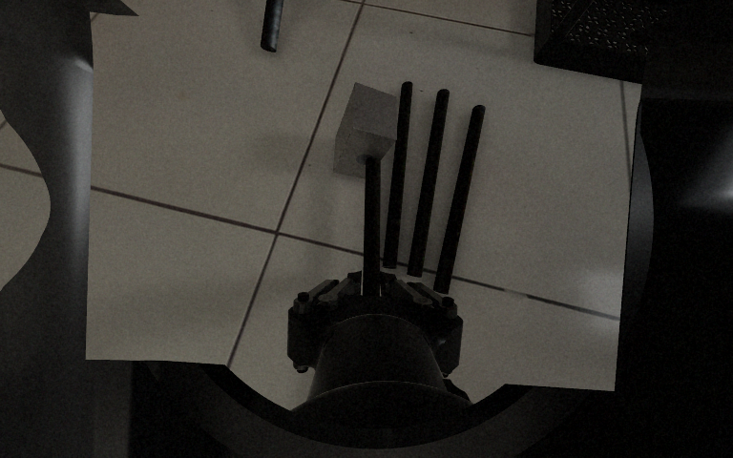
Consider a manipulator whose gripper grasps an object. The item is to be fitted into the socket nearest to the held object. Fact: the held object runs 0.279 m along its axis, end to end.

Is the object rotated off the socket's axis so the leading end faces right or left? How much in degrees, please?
0 degrees
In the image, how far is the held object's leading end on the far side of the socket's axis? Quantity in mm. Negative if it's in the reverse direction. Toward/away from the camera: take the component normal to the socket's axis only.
-0.3
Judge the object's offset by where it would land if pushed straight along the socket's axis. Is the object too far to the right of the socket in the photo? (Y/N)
Y
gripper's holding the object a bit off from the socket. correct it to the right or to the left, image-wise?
to the left
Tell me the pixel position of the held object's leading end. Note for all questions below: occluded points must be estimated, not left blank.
(373, 161)
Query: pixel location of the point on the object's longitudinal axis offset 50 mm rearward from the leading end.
(372, 200)
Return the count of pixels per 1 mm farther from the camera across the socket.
0.5
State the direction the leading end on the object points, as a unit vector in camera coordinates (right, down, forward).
[0.02, -0.96, 0.27]
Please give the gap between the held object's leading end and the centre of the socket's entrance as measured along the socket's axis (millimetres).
2.1 mm
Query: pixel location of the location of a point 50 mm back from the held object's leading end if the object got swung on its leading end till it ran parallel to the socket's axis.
(372, 199)
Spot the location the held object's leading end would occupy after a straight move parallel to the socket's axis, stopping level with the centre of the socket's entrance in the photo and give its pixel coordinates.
(373, 159)
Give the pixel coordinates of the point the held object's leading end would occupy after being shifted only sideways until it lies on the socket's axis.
(365, 161)
